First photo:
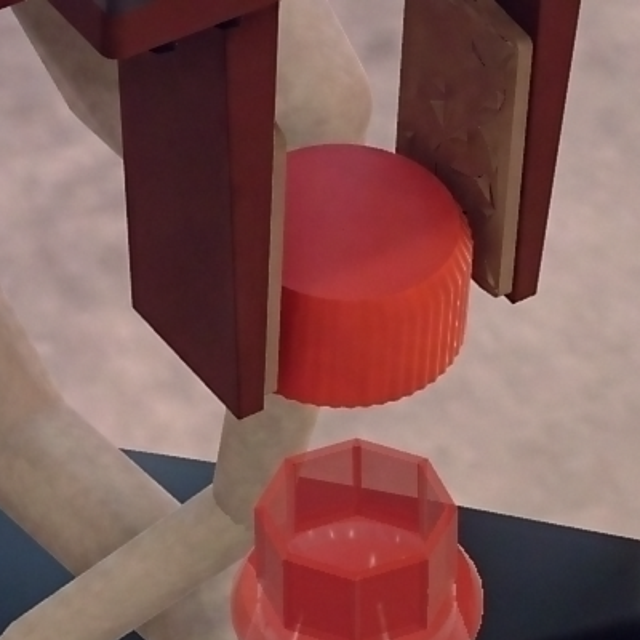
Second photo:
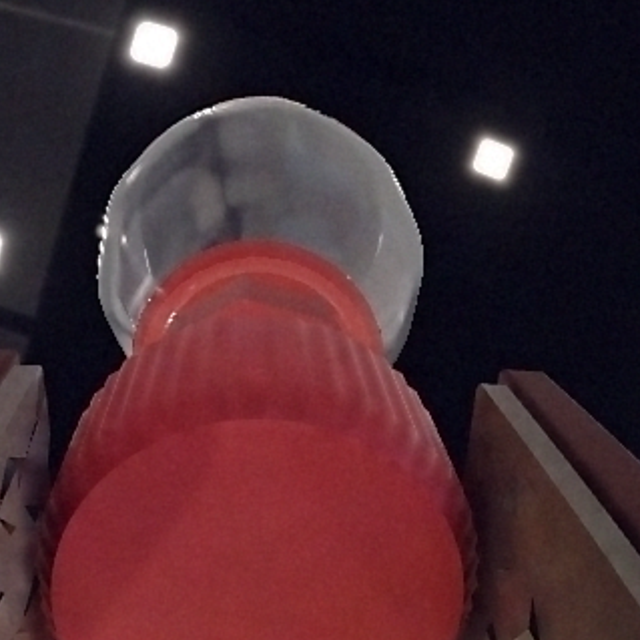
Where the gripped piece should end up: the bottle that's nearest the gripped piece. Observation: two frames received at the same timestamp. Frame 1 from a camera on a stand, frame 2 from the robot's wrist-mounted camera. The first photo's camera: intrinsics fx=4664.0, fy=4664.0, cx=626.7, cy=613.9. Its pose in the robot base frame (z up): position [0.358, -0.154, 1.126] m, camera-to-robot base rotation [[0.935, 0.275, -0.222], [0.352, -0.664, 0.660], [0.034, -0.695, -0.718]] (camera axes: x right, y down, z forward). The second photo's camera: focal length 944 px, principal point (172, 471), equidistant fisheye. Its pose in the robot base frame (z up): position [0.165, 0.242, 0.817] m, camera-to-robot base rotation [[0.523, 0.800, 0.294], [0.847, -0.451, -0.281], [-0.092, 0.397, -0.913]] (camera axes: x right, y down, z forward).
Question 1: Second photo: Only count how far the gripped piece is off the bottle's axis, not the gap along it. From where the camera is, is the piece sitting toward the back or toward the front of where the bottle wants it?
front
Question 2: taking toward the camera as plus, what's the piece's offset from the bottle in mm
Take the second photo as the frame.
+3.1 mm
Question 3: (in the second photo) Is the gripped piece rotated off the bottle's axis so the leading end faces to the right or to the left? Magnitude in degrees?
left, 1 degree
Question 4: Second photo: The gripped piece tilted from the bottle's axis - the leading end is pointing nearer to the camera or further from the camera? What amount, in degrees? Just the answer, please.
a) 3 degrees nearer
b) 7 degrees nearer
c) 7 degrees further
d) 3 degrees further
a
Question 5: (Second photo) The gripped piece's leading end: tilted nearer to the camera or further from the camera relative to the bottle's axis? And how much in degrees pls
nearer, 3 degrees
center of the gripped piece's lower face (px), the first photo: (339, 319)
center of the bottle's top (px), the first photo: (355, 508)
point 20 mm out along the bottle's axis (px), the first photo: (354, 390)
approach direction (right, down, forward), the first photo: [-0.03, 0.70, 0.72]
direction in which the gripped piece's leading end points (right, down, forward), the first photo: [-0.08, 0.68, 0.73]
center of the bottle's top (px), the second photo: (256, 409)
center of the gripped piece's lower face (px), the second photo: (255, 497)
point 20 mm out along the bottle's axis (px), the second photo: (254, 484)
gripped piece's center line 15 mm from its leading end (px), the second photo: (257, 603)
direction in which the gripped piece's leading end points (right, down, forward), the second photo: [0.07, -0.44, 0.90]
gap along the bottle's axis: 29.2 mm
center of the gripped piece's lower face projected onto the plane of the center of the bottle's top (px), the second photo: (258, 383)
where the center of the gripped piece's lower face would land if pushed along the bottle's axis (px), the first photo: (342, 493)
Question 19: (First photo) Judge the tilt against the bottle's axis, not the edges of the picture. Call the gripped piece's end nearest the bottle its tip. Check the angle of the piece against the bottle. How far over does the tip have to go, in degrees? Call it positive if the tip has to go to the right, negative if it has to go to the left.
+3°
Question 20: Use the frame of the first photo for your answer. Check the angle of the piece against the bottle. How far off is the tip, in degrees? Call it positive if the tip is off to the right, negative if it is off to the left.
-3°
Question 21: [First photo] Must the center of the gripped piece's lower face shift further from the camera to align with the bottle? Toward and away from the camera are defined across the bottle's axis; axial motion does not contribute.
no
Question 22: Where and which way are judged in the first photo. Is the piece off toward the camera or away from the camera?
away from the camera
